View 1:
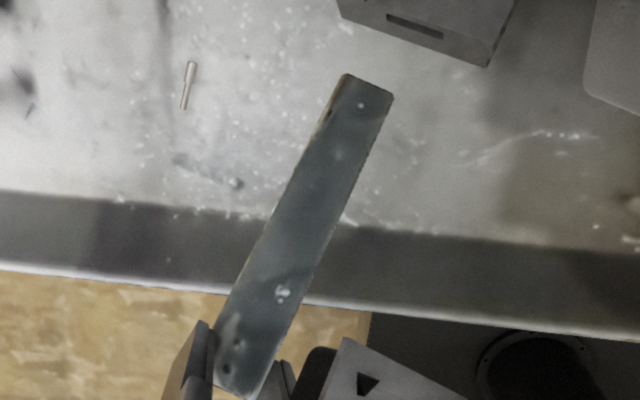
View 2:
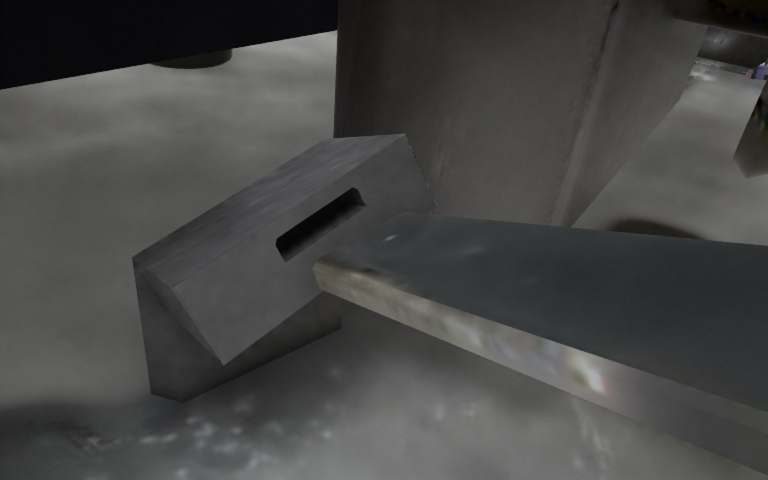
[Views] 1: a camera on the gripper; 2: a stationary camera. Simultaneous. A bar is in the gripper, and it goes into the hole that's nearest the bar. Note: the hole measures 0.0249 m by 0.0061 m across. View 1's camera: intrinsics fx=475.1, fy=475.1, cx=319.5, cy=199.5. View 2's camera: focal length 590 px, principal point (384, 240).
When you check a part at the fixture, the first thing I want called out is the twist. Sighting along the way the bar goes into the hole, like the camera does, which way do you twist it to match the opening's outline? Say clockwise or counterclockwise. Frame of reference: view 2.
counterclockwise
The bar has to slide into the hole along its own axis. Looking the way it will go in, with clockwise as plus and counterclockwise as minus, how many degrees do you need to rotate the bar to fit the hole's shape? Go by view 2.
-7°
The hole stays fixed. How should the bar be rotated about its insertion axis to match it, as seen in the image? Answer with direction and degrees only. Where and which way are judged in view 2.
counterclockwise 7 degrees
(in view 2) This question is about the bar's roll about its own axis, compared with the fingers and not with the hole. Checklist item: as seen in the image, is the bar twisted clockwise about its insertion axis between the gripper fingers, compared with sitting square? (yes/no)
No
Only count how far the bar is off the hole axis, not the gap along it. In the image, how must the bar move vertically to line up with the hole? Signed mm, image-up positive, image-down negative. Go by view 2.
+3.3 mm
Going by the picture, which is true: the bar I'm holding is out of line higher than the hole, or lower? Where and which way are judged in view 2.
lower
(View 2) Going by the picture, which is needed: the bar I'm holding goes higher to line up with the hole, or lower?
higher
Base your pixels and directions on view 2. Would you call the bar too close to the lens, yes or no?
Yes
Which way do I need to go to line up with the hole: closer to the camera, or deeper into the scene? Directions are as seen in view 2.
Deeper into the scene.
